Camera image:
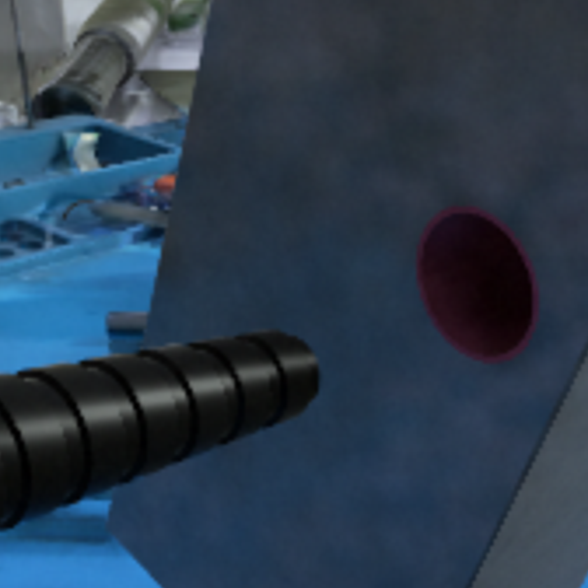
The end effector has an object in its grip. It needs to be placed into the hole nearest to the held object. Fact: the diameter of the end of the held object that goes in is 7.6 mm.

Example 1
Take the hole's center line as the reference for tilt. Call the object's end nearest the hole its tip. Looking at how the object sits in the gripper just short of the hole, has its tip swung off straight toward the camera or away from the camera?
Its tip has swung 7° away from the camera.
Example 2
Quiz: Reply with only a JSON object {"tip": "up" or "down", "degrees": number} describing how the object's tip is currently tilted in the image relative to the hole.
{"tip": "down", "degrees": 5}
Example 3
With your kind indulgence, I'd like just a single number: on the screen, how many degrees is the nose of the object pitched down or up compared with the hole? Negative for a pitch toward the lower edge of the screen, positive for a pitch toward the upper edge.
-5°
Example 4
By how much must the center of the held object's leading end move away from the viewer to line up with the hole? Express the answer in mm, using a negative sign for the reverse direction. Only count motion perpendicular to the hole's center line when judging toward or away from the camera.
-1.3
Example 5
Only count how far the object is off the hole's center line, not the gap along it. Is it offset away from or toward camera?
Away
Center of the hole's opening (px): (475, 285)
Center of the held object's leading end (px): (294, 370)
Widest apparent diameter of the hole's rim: 148 px
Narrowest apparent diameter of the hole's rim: 104 px
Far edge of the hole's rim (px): (428, 304)
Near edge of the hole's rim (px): (526, 265)
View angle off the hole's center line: 45°
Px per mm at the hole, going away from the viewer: 8.8
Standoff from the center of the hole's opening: 18.7 mm
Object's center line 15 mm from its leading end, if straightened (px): (108, 444)
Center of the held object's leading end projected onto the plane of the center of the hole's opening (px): (469, 300)
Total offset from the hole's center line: 1.6 mm
